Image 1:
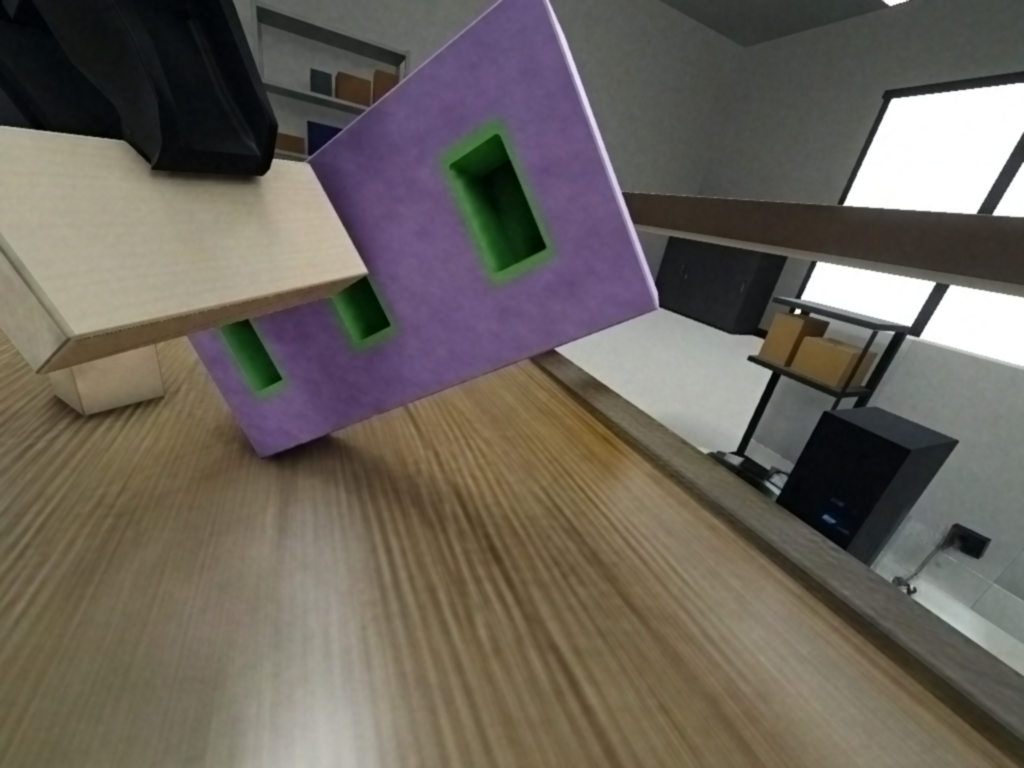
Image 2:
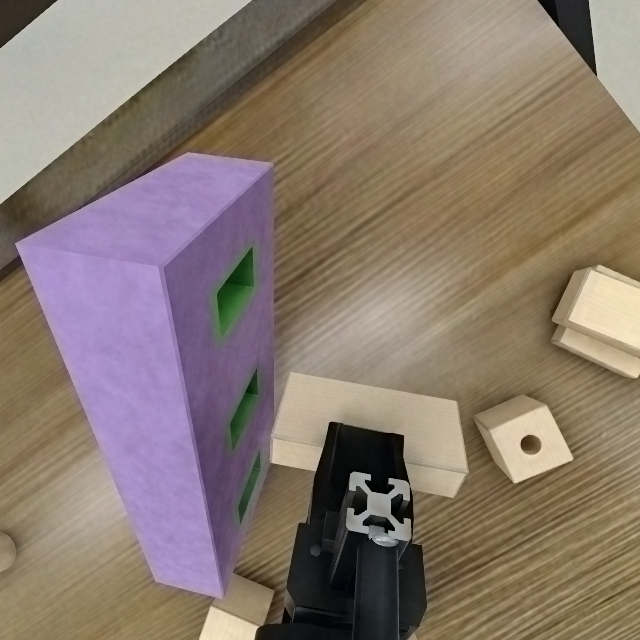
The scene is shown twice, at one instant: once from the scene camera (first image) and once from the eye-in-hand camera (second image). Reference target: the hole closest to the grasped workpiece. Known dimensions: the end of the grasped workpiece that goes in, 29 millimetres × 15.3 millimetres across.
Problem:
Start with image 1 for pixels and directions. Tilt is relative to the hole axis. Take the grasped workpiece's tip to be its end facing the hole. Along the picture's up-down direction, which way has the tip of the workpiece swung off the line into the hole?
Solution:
Upward
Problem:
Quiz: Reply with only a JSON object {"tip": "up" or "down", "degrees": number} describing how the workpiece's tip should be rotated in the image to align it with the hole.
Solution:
{"tip": "down", "degrees": 4}
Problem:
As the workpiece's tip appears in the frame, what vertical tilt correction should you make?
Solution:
Tip tilted down
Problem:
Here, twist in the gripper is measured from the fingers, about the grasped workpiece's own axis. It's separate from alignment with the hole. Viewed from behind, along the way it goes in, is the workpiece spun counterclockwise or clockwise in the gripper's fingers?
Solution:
clockwise
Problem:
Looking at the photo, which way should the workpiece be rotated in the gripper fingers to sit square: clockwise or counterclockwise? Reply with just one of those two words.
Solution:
counterclockwise
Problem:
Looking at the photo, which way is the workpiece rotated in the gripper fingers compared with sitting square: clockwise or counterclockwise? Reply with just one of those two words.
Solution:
clockwise
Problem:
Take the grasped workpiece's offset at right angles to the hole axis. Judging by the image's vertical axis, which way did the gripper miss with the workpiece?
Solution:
Up
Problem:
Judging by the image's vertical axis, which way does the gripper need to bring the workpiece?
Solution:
Down
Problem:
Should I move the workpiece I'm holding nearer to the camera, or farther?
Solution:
I should move it farther.
